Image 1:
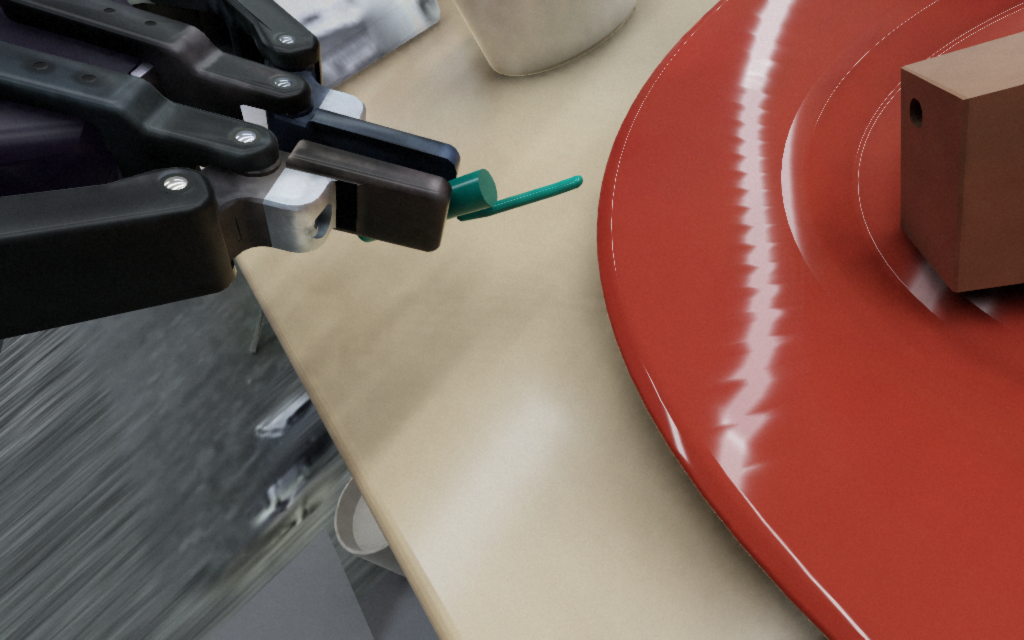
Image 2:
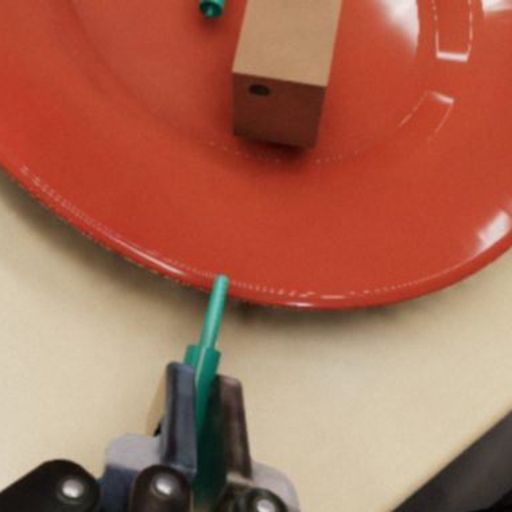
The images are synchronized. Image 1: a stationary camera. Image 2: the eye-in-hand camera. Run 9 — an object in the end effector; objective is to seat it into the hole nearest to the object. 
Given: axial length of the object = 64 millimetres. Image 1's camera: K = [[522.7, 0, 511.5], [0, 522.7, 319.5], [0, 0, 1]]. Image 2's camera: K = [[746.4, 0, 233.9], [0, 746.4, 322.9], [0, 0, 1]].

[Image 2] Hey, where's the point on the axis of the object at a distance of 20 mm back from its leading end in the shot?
(207, 344)

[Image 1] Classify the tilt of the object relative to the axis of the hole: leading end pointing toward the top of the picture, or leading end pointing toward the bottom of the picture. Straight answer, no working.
Up

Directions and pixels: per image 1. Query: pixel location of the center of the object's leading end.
(582, 180)

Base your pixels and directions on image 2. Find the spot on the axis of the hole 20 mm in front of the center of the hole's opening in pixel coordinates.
(247, 145)

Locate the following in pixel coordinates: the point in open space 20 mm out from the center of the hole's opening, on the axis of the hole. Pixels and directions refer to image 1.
(797, 143)

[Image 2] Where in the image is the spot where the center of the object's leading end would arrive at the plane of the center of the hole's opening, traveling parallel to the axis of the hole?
(263, 81)

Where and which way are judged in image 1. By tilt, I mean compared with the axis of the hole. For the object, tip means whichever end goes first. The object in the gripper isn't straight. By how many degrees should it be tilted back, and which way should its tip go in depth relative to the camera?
2°, tip away from the camera

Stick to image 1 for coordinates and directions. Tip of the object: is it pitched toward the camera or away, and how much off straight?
Toward, 2°

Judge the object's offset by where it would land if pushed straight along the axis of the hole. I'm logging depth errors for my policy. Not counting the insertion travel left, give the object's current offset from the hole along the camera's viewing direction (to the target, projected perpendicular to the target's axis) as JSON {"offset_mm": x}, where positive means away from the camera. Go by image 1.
{"offset_mm": -2}

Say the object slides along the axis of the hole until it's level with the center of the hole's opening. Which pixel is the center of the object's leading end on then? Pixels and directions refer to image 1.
(918, 88)

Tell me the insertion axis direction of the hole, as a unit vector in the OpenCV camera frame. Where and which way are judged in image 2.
[0.18, -0.93, 0.30]

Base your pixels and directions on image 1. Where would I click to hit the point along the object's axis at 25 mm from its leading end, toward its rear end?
(489, 208)

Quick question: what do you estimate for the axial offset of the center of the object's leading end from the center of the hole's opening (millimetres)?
64

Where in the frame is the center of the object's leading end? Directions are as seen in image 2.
(222, 275)

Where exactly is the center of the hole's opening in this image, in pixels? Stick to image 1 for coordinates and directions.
(915, 112)

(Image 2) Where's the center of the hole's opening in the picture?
(259, 90)

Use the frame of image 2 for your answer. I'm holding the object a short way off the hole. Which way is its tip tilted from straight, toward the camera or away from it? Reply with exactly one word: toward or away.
toward

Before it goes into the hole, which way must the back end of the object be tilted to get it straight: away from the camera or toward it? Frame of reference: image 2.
The back end must be tilted 2° toward the camera.

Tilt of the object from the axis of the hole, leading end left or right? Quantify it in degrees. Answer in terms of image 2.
1° right

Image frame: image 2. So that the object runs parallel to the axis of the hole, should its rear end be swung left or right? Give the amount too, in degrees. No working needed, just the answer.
1° right
